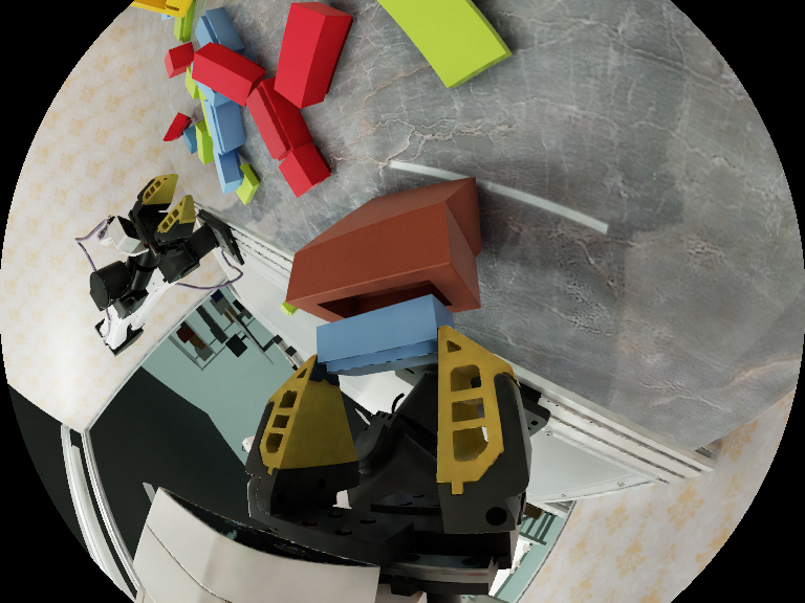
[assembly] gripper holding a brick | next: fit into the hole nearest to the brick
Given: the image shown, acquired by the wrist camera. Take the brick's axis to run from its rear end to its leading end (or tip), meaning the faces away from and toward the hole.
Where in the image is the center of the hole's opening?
(383, 304)
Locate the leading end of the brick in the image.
(383, 320)
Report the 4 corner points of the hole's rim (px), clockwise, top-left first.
(316, 304), (429, 279), (452, 305), (352, 321)
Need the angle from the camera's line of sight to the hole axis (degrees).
68.4
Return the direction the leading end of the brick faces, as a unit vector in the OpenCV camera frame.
[-0.12, -0.92, 0.37]
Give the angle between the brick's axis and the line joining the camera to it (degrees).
71.8
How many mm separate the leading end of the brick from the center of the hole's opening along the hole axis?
8 mm
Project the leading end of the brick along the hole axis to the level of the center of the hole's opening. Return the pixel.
(384, 305)
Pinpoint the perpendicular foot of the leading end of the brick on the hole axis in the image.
(382, 319)
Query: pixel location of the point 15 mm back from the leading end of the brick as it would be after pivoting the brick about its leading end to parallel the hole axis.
(382, 348)
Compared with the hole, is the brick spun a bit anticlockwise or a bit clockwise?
clockwise
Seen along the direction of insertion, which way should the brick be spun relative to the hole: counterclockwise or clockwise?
It should be spun counterclockwise.
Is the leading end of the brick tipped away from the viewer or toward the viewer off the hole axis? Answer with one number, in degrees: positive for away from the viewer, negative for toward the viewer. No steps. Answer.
0.0
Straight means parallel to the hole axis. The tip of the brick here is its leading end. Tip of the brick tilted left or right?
Left
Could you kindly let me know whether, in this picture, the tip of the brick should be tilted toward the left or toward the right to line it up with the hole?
The tip should be tilted toward the right.
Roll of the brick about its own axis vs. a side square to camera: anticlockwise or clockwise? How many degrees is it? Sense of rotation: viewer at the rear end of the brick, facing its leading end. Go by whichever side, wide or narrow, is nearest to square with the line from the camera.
27.5° anticlockwise
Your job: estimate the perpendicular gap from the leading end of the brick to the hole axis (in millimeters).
1
